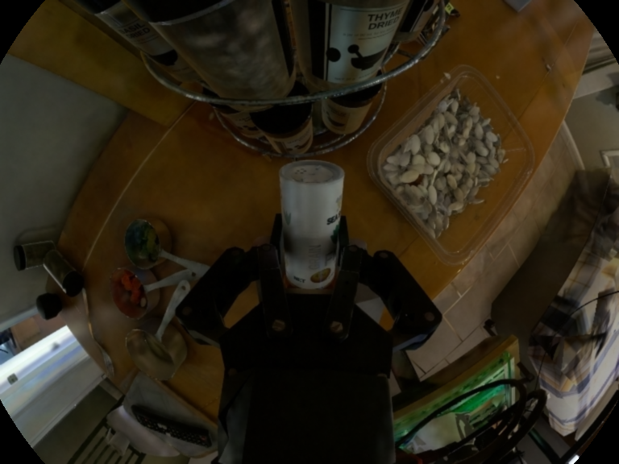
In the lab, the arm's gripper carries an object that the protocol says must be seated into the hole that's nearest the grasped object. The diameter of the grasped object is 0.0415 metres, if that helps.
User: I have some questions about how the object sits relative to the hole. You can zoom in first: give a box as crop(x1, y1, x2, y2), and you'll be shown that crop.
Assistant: crop(170, 130, 410, 370)
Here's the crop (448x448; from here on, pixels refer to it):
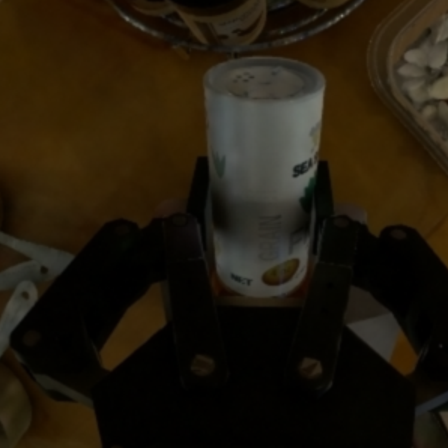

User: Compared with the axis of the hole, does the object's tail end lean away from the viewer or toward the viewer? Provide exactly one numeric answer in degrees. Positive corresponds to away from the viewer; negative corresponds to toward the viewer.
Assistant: -4.2

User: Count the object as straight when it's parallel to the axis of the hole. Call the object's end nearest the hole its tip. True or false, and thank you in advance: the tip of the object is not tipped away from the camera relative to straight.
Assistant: False

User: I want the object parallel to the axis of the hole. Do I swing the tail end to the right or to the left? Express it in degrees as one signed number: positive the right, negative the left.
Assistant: -0.1

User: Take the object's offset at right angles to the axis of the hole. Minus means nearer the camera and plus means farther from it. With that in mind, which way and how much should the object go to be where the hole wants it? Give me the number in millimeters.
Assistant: -5.2 mm

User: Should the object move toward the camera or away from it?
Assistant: toward
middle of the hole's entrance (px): (262, 277)
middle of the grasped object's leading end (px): (261, 267)
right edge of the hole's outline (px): (313, 277)
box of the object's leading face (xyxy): [215, 236, 306, 302]
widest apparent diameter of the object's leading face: 91 px
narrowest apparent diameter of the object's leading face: 65 px
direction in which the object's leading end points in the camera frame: [-0.01, 0.81, 0.59]
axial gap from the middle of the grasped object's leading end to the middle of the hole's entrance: 1.6 mm
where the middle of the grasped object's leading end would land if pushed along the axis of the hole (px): (261, 269)
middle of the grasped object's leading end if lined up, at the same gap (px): (262, 274)
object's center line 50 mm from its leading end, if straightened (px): (262, 170)
